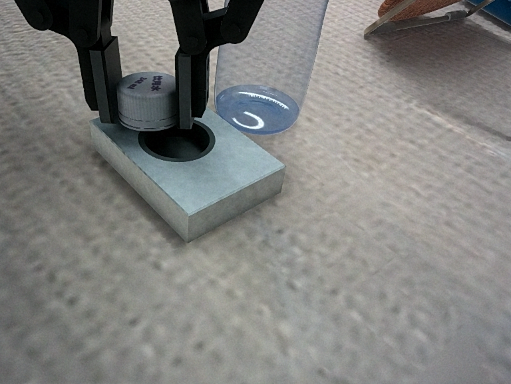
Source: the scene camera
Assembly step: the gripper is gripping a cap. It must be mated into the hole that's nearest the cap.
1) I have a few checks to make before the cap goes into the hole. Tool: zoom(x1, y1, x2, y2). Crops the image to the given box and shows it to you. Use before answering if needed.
zoom(80, 10, 260, 190)
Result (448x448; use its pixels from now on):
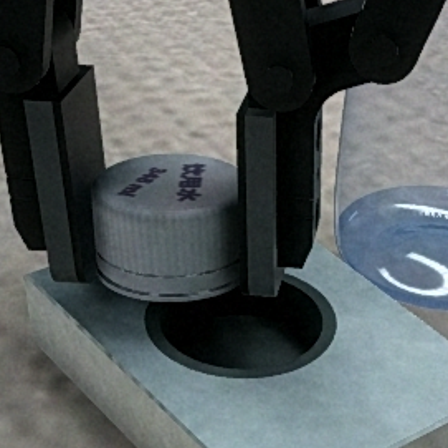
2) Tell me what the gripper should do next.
Swing the cap's tail end 2.3° right and 7.0° towards the camera, pivoting on its leading end. Move the cap 13.1 mm right and 7.2 mm towards the camera. Then slide it straight in.
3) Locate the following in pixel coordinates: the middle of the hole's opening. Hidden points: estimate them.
(242, 318)
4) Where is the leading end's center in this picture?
(175, 265)
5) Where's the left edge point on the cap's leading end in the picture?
(96, 267)
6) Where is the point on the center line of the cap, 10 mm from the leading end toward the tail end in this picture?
(172, 220)
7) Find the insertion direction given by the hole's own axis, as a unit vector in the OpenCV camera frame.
[-0.12, 0.74, 0.66]
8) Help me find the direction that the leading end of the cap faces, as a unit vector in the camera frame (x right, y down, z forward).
[-0.06, 0.81, 0.58]
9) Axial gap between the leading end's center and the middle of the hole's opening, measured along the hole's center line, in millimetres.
7.8 mm
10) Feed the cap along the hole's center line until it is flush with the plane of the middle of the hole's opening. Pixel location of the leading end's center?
(177, 297)
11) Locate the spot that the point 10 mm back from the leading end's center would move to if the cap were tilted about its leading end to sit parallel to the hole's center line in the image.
(174, 223)
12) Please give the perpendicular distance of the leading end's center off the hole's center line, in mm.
15.0
